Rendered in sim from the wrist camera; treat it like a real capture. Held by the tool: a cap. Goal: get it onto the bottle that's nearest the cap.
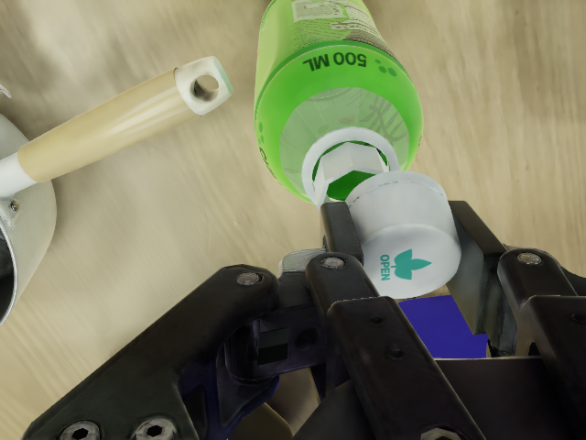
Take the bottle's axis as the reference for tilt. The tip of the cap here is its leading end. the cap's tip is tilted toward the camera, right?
yes
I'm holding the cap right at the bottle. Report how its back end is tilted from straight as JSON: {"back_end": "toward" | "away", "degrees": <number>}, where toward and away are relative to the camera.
{"back_end": "away", "degrees": 13}
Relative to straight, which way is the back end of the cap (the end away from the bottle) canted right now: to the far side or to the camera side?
Far side
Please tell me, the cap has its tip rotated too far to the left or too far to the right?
Too far to the right.
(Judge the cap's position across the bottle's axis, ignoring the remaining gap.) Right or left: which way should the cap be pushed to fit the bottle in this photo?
It should be pushed to the left.
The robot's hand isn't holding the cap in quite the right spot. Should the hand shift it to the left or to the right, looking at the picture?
It should shift it to the left.
